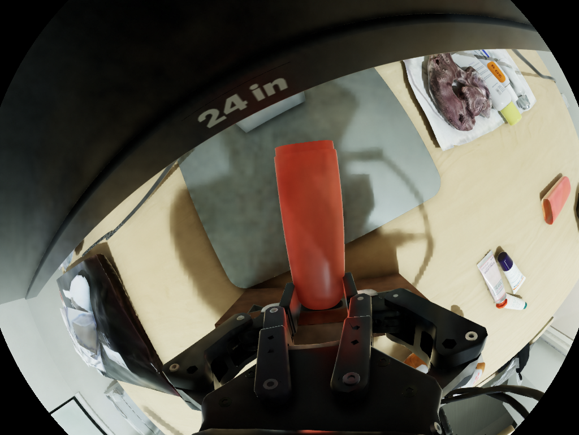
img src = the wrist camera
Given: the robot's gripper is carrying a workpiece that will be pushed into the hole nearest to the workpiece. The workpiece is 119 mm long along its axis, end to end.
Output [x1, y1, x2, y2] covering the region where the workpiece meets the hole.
[210, 160, 450, 400]
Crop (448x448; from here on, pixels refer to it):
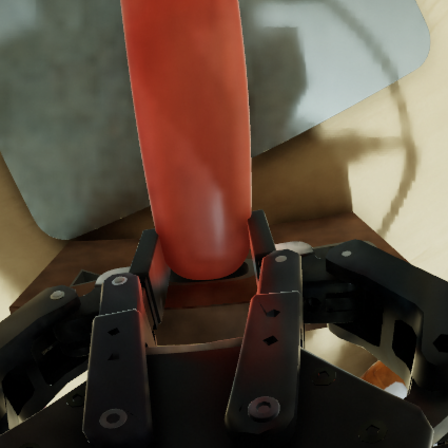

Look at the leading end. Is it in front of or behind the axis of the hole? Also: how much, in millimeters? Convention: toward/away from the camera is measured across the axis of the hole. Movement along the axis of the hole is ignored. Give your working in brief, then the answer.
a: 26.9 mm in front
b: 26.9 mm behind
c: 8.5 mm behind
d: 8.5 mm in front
Leading end at (208, 275), hole at (207, 271)
Gap along the axis ≈ 2.3 mm
Pushed straight in, it lands at (208, 280)
Its miss has a component of 8.9 px toward the viewer
Scale that way ≈ 1.05 px/mm
Offset = 8.9 / 1.05 = 8.5 mm
Answer: d

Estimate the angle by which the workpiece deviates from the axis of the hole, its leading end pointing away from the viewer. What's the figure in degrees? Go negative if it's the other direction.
3

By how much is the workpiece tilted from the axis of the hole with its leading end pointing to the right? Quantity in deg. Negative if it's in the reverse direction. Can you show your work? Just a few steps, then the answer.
Leading end at (208, 275)
50 mm back along its center line: (197, 158)
If it were straight, that would be at (195, 157)
The difference has a component of 2.3 px to the right
At about 2.65 px/mm, that's 2.3 / 2.65 = 0.9 mm
Its back end leans asin(0.9 / 50) = 1° that way, so its leading end points to the left
Answer: -1
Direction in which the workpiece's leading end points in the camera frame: [0.12, 0.99, 0.09]
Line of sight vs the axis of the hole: 64°
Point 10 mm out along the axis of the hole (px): (205, 250)
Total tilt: 4°
